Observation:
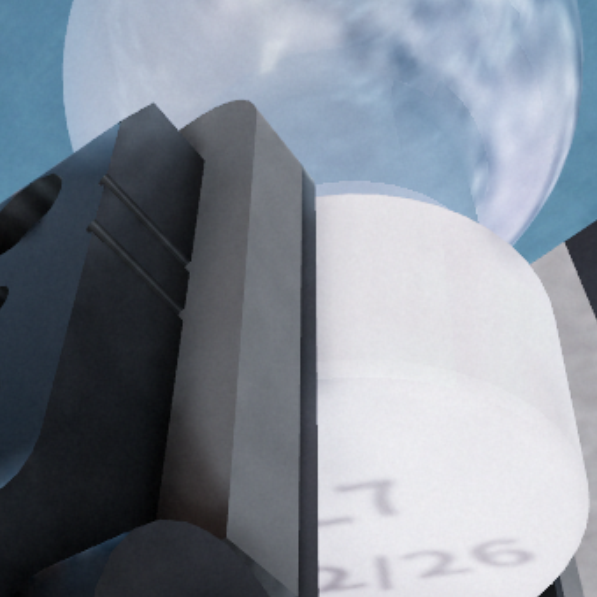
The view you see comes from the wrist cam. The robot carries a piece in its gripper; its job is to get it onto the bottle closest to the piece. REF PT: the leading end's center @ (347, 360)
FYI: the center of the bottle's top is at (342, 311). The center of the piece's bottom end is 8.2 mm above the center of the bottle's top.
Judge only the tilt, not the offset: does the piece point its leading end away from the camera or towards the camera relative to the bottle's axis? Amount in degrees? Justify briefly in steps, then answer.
If it were straight, the piece would be seen about 43° from end-on
It's seen about 44° from end-on
Its tail end leans 44 - 43 = 1° away from the camera, so its leading end points towards the camera
So: 1° towards

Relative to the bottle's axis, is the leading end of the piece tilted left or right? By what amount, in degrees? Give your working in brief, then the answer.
Leading end at (347, 360)
10 mm back along its center line: (352, 457)
If it were straight, that would be at (359, 454)
The difference has a component of 7.9 px left
At about 13.92 px/mm, that's 7.9 / 13.92 = 0.6 mm
Its tail end leans asin(0.6 / 10) = 3° that way, so its leading end points right
So: 3° right

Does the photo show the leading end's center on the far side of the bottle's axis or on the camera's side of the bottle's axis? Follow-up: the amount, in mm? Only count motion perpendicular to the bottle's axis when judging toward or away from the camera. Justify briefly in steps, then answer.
Leading end at (347, 360), bottle at (342, 311)
Gap along the axis ≈ 8.2 mm
Pushed straight on, it lands at (338, 295)
Its miss has a component of 16.2 px towards the camera
Scale that way ≈ 9.0 px/mm
Offset = 16.2 / 9.0 = 1.8 mm
So: 1.8 mm to the camera's side

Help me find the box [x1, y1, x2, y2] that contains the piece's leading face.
[143, 192, 555, 487]

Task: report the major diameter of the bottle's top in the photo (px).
305

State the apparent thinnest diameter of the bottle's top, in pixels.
233

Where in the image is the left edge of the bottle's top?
(192, 331)

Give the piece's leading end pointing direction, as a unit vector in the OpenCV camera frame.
[0.02, -0.71, 0.70]
